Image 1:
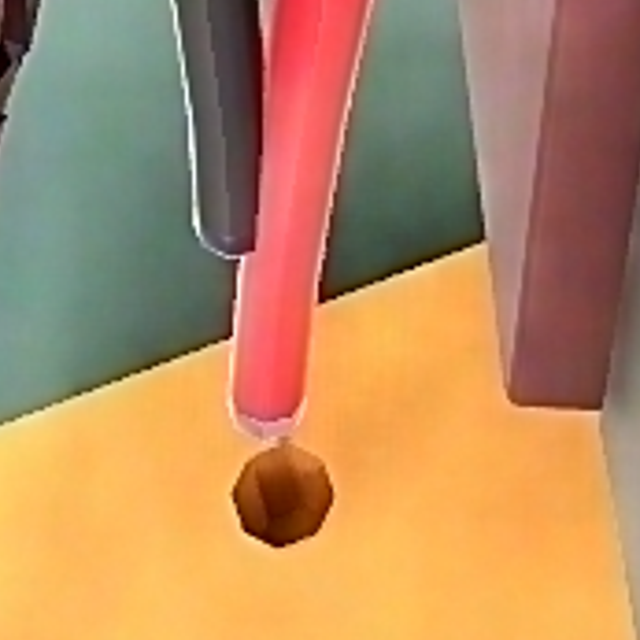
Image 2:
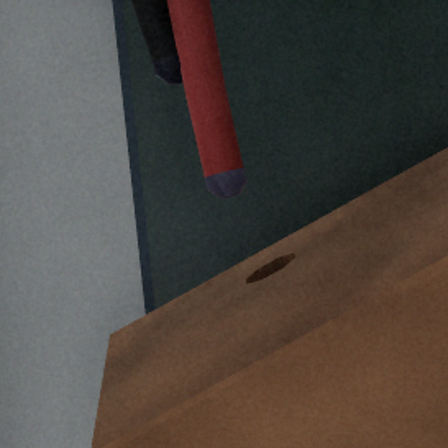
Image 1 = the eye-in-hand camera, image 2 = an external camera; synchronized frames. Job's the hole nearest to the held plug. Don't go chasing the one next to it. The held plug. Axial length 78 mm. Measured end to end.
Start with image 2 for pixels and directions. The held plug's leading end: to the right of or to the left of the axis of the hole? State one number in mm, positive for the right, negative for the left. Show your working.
Leading end at (231, 197), hole at (270, 268)
Gap along the axis ≈ 10.2 mm
Pushed straight in, it lands at (272, 268)
Its miss has a component of 1.6 px to the right
Scale that way ≈ 7.83 px/mm
Offset = 1.6 / 7.83 = 0.2 mm
=> 0.2
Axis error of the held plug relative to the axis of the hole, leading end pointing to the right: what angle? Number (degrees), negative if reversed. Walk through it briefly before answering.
Leading end at (231, 197)
20 mm back along its center line: (187, 37)
If it were straight, that would be at (145, 50)
The difference has a component of 43.4 px to the right
At about 8.27 px/mm, that's 43.4 / 8.27 = 5.2 mm
Its rear end leans asin(5.2 / 20) = 15° that way, so its leading end points to the left
=> -15
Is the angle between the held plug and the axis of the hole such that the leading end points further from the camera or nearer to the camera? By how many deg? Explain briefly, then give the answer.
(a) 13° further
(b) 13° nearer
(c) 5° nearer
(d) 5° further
If it were straight, the held plug would be seen about 81° from end-on
It's seen about 94° from end-on
Its rear end leans 94 - 81 = 13° further from the camera, so its leading end points nearer to the camera
=> b
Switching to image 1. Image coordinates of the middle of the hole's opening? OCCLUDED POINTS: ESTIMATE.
(282, 494)
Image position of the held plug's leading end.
(265, 427)
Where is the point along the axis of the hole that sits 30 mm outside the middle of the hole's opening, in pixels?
(213, 266)
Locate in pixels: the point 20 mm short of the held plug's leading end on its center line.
(274, 188)
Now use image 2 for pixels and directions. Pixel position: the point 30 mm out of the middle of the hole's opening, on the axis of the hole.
(144, 53)
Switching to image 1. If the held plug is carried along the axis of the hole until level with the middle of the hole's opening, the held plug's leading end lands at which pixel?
(286, 497)
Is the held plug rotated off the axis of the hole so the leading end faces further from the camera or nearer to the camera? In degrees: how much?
14° nearer
